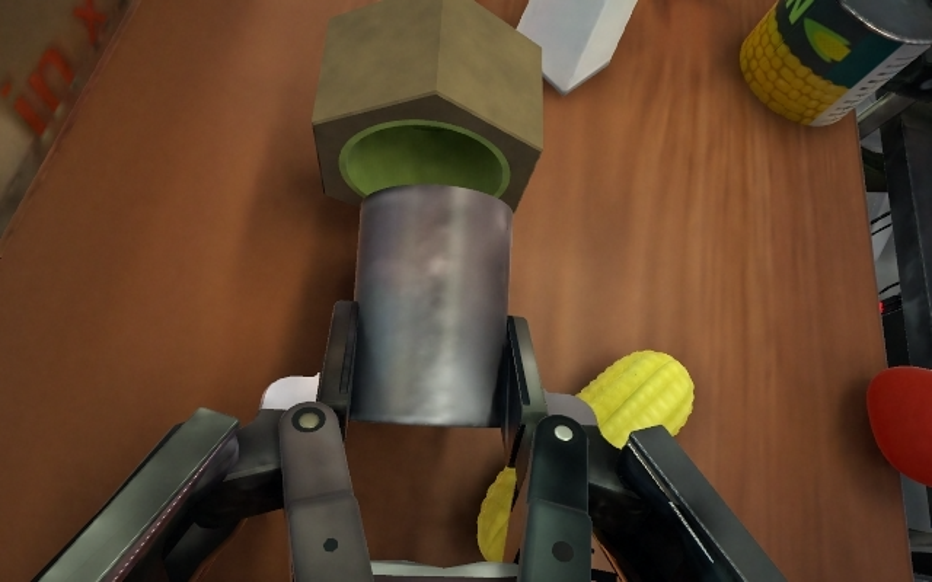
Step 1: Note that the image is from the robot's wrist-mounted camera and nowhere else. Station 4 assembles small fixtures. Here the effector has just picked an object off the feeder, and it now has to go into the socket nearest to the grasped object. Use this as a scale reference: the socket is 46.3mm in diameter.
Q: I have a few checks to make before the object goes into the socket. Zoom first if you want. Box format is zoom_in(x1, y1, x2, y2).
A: zoom_in(270, 30, 720, 480)
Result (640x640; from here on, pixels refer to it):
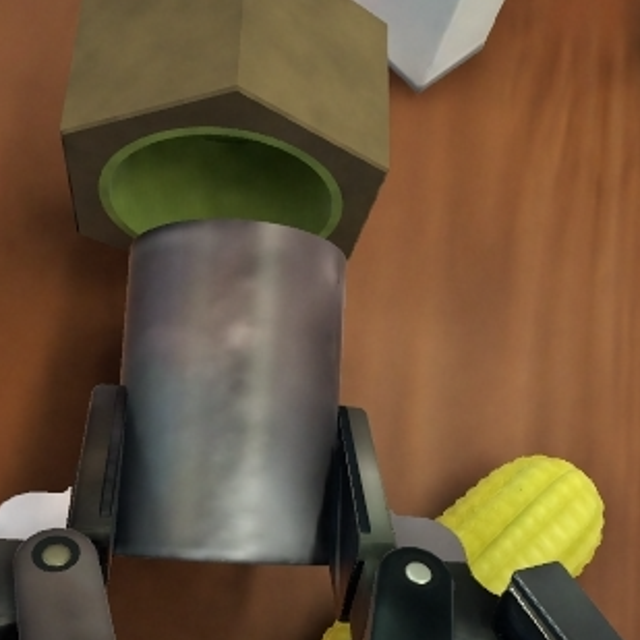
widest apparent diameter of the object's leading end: 217 px
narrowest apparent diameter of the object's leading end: 73 px
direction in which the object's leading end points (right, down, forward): [0.05, -0.98, 0.21]
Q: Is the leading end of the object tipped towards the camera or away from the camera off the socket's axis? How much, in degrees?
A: 10° towards
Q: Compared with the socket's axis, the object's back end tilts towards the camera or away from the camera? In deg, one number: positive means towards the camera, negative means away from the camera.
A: -10
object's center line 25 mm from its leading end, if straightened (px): x=232, y=370
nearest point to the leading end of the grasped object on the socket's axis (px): x=218, y=248
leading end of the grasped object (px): x=239, y=259
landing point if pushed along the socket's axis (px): x=242, y=217
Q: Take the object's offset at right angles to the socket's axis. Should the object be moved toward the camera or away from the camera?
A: toward the camera
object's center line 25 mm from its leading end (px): x=231, y=377
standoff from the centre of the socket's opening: 10 mm
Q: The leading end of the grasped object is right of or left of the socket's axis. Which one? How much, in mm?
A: 5 mm right
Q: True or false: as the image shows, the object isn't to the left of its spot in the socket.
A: True
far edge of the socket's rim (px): x=218, y=260
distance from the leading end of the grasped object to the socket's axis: 6 mm
